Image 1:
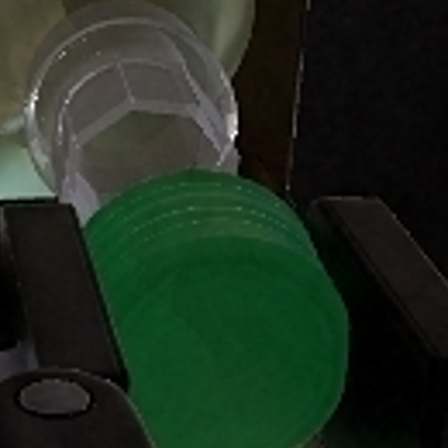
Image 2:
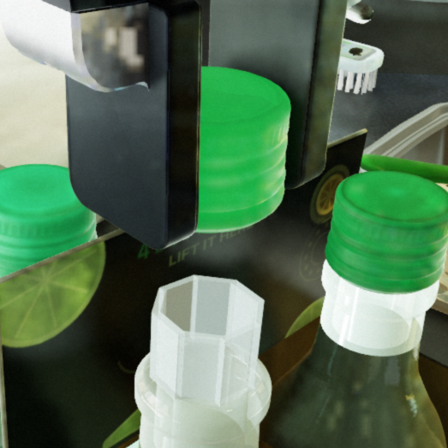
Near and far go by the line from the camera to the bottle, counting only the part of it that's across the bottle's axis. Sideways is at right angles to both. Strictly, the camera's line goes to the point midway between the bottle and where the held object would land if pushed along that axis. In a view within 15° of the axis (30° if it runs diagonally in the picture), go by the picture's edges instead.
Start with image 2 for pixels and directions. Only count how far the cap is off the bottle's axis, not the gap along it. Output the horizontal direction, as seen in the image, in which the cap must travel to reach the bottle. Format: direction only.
right
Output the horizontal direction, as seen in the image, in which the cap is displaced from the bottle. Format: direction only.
left
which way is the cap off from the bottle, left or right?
left
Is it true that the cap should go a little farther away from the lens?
No
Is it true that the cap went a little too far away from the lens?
Yes
